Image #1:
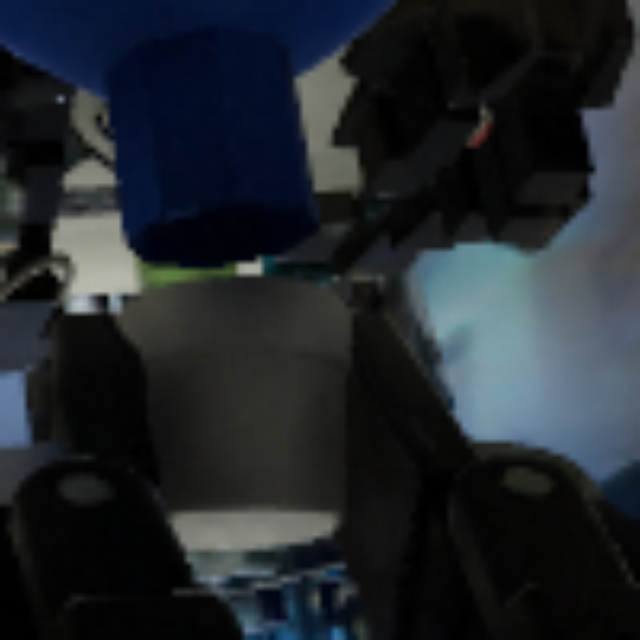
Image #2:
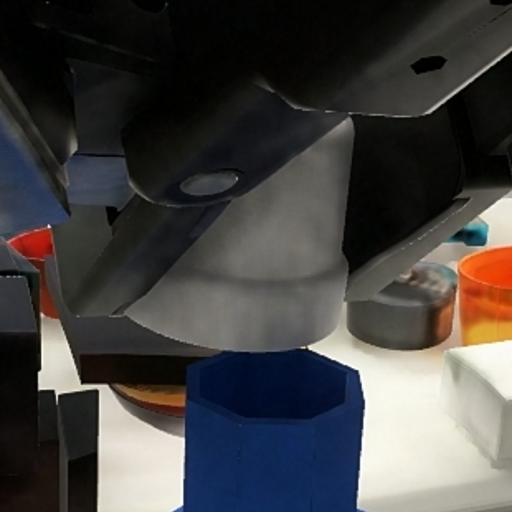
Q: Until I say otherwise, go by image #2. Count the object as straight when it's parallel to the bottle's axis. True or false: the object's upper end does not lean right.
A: false

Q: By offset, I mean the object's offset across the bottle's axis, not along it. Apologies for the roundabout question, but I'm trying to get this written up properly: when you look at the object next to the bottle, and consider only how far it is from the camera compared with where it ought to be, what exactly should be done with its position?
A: Move it closer to the camera

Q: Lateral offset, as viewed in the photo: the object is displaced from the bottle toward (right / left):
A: Left
